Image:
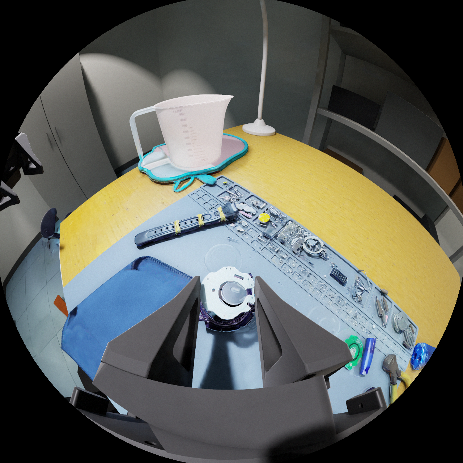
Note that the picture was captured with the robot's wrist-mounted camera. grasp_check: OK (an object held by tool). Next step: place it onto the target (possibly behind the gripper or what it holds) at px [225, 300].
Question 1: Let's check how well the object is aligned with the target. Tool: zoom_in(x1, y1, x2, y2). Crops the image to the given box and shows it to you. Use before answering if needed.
zoom_in(180, 240, 280, 340)
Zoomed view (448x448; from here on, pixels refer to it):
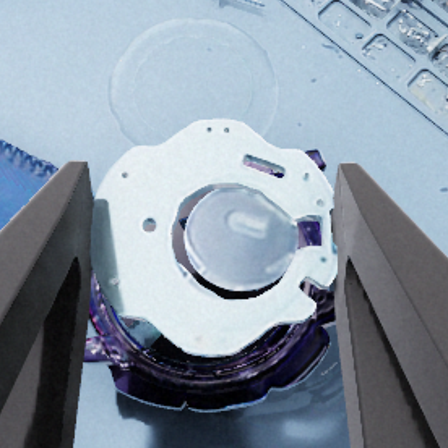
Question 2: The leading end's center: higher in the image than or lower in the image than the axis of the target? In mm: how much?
1.5 mm lower
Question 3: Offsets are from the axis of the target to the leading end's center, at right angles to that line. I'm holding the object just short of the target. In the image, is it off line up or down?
down
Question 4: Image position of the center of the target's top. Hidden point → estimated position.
(202,270)
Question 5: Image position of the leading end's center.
(214,236)
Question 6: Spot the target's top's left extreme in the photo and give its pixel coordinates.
(107,267)
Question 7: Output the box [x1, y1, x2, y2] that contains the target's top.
[107, 182, 298, 362]
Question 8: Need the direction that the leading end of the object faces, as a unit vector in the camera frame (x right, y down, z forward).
[0.02, 0.62, 0.78]
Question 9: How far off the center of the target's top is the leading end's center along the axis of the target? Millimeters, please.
Can't tell exactly when looking along the axis: probably 28 to 44 mm. A side view would settle it.
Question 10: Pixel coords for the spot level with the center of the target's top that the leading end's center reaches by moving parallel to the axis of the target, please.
(216,277)
